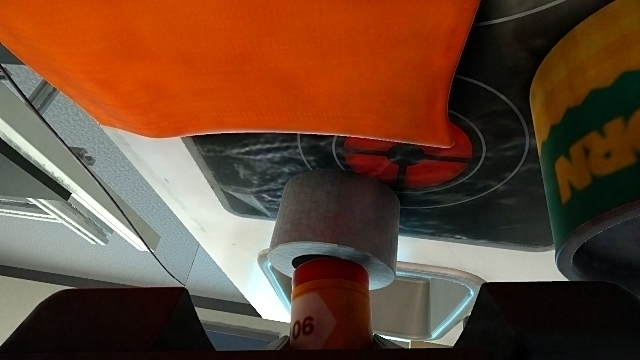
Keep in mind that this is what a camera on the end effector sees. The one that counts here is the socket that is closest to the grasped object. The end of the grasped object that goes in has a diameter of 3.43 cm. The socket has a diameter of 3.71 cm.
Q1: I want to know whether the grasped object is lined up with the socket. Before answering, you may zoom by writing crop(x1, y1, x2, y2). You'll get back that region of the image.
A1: crop(250, 220, 390, 360)
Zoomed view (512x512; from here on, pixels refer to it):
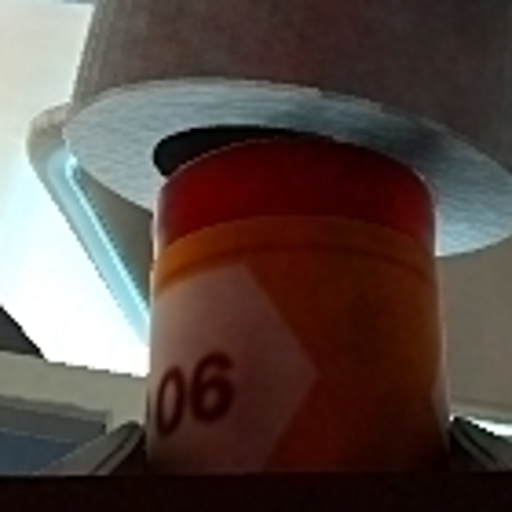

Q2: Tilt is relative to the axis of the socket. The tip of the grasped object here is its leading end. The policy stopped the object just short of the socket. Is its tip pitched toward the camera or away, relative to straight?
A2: Its tip is pitched away from the camera.

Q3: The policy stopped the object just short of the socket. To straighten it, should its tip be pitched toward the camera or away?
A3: Its tip should be pitched toward the camera.

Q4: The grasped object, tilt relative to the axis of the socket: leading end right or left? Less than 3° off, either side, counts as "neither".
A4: left

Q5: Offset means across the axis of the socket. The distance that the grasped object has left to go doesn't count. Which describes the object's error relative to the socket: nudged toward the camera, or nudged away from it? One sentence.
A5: It's nudged toward the camera.
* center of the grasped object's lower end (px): x=293, y=196
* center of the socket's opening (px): x=293, y=182
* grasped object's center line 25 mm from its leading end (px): x=297, y=403
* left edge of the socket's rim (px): x=151, y=157
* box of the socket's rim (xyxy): [153, 125, 438, 231]
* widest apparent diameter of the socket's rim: 290 px
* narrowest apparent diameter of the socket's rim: 96 px
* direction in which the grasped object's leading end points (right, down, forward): [0.00, -0.76, 0.65]
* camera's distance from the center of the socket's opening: 18.2 cm
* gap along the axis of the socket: 3.7 mm
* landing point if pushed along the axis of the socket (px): x=298, y=167
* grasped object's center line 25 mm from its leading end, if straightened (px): x=260, y=408
